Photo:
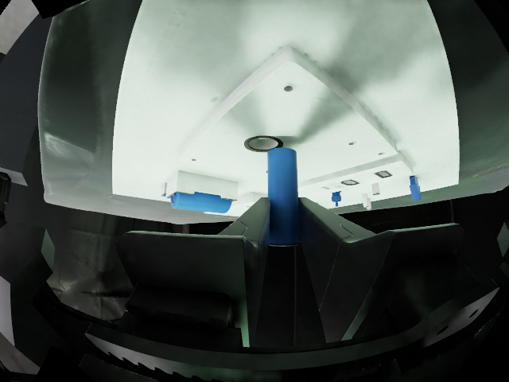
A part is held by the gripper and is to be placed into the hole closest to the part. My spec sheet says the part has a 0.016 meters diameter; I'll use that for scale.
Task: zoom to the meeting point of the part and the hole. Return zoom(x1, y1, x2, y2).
zoom(200, 90, 390, 280)
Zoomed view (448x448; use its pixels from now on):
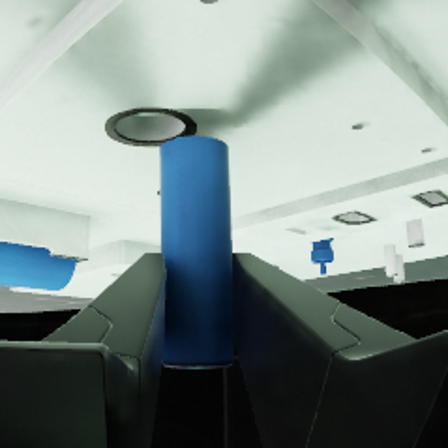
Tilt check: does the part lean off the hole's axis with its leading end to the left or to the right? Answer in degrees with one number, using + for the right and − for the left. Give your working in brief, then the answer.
Leading end at [193, 146]
30 mm back along its center line: [196, 277]
If it were straight, that would be at [198, 275]
The difference has a component of 0.8 px to the left
At about 4.58 px/mm, that's 0.8 / 4.58 = 0.2 mm
Its tail end leans asin(0.2 / 30) = 0° that way
Final answer: 0
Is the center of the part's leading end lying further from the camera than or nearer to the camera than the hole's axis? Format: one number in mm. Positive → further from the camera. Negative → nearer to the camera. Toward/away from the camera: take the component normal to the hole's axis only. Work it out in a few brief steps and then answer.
Leading end at [193, 146], hole at [149, 129]
Gap along the axis ≈ 6.1 mm
Pushed straight in, it lands at [192, 123]
Its miss has a component of 5.0 px nearer to the camera
Scale that way ≈ 1.83 px/mm
Offset = 5.0 / 1.83 = 2.7 mm
Final answer: -2.7
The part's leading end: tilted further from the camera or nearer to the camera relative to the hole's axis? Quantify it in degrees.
5° nearer
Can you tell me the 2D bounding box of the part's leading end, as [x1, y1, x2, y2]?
[159, 134, 228, 157]
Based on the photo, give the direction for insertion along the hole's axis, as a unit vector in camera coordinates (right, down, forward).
[0.00, -0.97, 0.23]
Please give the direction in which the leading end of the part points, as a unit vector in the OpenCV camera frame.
[0.00, -0.99, 0.15]
